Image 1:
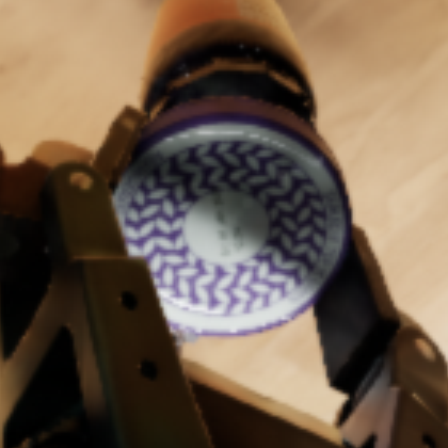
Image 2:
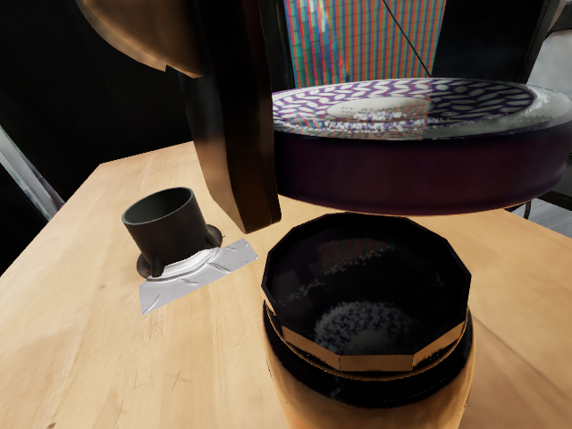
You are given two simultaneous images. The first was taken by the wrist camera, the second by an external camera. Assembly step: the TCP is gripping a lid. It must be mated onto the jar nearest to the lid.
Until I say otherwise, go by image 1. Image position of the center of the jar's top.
x=233, y=147
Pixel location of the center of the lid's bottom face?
x=226, y=209
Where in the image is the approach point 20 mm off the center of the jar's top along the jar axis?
x=237, y=183
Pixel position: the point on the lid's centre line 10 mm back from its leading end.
x=226, y=232
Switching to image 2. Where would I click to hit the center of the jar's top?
x=355, y=261
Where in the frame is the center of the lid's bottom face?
x=373, y=143
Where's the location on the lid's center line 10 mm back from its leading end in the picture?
x=378, y=98
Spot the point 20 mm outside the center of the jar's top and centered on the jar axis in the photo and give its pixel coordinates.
x=354, y=207
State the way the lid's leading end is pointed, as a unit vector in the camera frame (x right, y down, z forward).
[0.06, 0.85, 0.53]
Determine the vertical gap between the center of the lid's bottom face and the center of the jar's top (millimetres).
36.3 mm
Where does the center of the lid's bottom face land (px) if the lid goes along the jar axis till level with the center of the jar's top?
x=371, y=256
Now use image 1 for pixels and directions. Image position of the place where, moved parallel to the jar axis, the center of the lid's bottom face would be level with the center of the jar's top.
x=221, y=138
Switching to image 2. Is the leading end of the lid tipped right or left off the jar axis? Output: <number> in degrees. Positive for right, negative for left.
-6
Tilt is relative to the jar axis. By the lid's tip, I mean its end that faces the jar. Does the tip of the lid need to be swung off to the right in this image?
Yes.
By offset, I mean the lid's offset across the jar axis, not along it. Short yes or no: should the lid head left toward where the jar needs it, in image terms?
Yes
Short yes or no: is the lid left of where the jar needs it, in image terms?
No
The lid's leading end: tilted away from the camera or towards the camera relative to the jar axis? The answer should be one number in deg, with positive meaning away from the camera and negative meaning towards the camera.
-2
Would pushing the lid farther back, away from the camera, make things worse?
Yes
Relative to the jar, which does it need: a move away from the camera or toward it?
toward
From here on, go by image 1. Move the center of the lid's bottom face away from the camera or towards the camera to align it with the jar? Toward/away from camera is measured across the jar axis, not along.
Away
